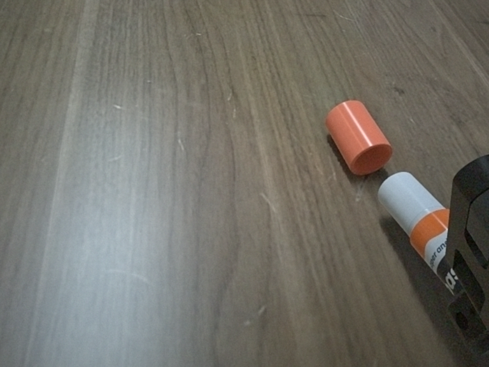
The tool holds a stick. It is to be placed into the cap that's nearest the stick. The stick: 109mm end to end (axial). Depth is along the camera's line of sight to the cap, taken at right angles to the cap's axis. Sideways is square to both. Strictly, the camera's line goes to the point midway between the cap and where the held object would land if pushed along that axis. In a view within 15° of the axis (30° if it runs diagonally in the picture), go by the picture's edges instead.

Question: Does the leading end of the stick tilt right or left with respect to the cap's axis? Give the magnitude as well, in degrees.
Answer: 8° left

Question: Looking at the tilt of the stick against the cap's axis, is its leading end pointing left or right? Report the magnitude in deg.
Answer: 8° left

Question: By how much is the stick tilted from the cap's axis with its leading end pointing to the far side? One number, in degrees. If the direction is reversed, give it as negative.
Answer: +12

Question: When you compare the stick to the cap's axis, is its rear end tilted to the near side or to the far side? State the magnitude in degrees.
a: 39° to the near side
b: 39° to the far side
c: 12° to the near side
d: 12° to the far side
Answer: c

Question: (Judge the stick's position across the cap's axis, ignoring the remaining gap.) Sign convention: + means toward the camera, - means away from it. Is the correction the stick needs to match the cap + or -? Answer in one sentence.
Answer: The correction is -.
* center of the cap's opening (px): [371, 160]
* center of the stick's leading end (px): [395, 188]
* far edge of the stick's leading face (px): [402, 198]
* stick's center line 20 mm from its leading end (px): [418, 212]
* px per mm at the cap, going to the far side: 1.0
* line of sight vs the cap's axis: 59°
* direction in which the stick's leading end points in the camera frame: [-0.30, -0.58, 0.76]
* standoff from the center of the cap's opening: 23.5 mm
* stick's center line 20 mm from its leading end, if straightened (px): [415, 219]
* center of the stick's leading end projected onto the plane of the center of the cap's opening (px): [374, 155]
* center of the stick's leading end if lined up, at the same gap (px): [392, 193]
